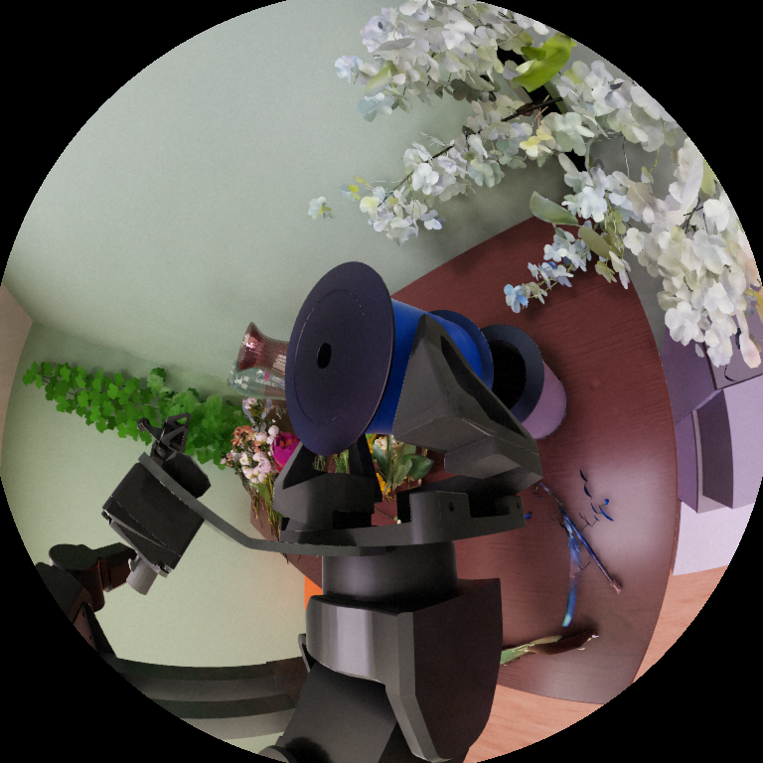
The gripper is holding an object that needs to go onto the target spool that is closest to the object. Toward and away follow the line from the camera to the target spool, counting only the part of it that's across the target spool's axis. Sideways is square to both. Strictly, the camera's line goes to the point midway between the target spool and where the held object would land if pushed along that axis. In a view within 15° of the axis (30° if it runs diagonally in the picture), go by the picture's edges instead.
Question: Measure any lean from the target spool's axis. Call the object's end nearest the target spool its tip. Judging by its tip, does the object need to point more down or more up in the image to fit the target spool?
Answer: down

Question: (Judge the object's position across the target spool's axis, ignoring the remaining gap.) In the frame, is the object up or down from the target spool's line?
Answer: It's down from the line in the frame.

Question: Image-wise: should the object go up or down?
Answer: Up

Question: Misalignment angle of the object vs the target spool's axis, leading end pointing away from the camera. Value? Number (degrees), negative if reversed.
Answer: +7

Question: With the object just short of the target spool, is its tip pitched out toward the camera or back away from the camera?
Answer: Back away from the camera

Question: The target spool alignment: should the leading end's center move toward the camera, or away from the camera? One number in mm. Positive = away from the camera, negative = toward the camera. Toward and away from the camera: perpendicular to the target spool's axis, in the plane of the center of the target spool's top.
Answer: -22

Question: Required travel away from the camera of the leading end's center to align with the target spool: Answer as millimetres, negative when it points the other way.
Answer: -22

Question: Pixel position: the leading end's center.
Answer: x=430, y=376

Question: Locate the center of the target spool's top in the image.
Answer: x=488, y=378

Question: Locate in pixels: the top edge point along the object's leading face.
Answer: x=454, y=312

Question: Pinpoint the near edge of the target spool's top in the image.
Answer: x=538, y=400

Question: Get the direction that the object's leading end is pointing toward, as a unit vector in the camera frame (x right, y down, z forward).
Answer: [0.73, 0.11, 0.67]

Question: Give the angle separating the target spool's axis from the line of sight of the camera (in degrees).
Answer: 33°

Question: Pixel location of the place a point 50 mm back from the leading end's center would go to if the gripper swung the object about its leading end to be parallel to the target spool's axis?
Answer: x=375, y=354

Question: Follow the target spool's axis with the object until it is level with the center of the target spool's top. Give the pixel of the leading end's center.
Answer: x=458, y=388

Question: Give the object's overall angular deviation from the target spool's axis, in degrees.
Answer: 9°
